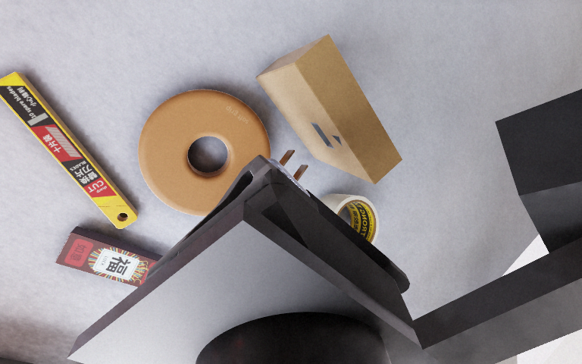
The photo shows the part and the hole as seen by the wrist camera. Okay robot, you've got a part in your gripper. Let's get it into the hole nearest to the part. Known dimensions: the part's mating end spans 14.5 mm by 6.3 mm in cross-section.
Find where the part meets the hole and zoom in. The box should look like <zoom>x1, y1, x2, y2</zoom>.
<zoom>260, 110, 360, 210</zoom>
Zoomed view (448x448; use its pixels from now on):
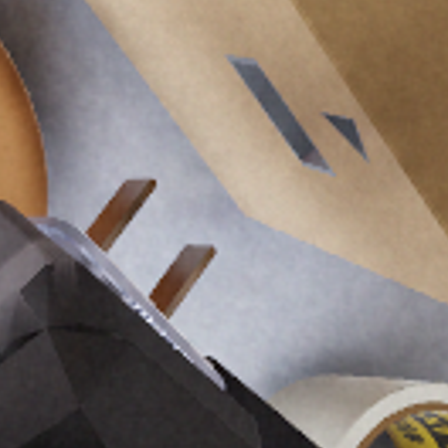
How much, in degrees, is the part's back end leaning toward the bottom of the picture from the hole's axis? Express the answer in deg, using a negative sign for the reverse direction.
11
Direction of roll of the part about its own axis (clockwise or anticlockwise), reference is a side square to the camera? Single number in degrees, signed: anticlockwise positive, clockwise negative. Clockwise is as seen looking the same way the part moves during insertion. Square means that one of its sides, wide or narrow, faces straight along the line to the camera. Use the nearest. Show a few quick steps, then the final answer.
Across its leading end, its midline runs from (139, 176) to (205, 250)
Square to the camera, that would run from (128, 181) to (217, 247)
So it's rolled about 28° clockwise
=> -28
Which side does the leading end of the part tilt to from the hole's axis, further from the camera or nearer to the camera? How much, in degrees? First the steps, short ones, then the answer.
If it were straight, the part would be seen about 81° from end-on
It's seen about 67° from end-on
Its back end leans 81 - 67 = 14° nearer to the camera, so its leading end points further from the camera
=> Further, 14 degrees
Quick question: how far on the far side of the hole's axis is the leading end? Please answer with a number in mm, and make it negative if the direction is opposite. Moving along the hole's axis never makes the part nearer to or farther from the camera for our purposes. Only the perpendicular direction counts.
-0.4
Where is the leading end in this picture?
(172, 214)
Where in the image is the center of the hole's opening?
(280, 115)
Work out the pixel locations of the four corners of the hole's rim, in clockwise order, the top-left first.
(230, 61), (258, 65), (330, 170), (300, 160)
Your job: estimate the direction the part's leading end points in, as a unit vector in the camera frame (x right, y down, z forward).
[0.56, -0.77, 0.32]
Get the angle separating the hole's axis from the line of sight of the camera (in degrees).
75 degrees
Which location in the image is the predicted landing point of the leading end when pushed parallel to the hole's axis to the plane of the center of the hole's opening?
(283, 117)
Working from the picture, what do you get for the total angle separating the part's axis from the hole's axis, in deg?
18 degrees
